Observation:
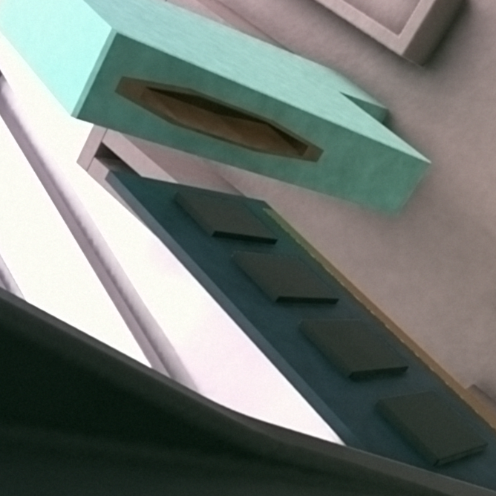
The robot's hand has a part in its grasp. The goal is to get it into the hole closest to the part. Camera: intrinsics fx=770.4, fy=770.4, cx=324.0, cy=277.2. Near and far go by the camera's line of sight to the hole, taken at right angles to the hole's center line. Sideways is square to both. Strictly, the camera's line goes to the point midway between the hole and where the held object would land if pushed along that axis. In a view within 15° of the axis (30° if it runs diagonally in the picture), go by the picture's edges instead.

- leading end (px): (192, 190)
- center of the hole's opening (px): (233, 125)
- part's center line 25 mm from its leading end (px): (305, 302)
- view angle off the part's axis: 50°
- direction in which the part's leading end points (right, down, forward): [-0.64, -0.61, 0.47]
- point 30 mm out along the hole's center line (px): (362, 245)
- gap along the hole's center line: 2.5 mm
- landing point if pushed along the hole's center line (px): (184, 181)
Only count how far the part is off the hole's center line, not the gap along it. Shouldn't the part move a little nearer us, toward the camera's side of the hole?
Yes
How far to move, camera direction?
1.1 mm toward the camera.
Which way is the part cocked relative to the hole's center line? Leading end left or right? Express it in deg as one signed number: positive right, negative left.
-2
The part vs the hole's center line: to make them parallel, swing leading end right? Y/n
yes
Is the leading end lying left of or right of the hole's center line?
left
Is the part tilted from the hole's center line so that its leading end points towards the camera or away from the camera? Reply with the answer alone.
towards
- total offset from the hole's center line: 10.5 mm
